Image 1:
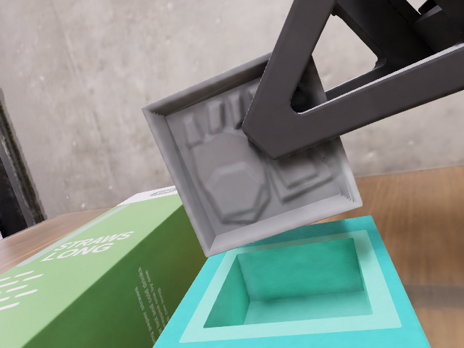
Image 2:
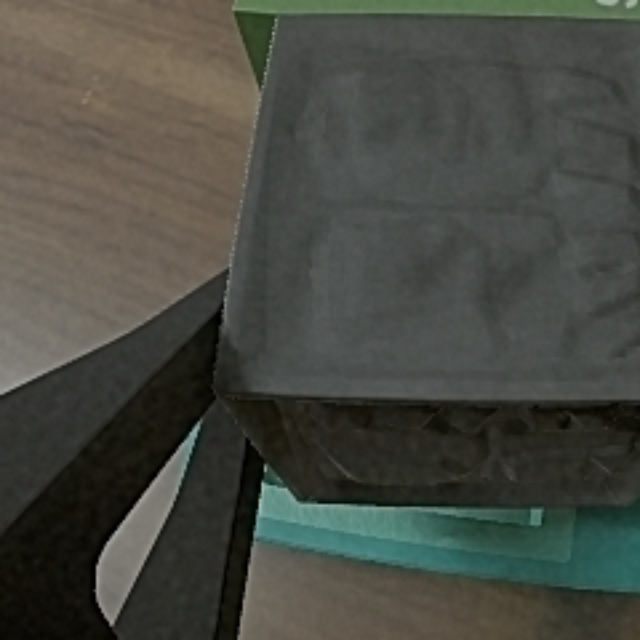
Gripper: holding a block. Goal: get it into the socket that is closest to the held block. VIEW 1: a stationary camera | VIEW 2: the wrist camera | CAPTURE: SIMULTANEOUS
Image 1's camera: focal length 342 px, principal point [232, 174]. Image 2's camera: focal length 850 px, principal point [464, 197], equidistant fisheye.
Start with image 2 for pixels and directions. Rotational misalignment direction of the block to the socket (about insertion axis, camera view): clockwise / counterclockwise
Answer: counterclockwise
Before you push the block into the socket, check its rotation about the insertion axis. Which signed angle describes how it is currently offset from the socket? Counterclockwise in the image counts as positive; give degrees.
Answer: +7.2°
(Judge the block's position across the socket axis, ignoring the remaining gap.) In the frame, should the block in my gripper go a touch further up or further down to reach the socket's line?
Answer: up
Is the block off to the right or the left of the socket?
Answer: It's off to the right.
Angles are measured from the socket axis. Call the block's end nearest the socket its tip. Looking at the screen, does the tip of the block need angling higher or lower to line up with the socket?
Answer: Higher
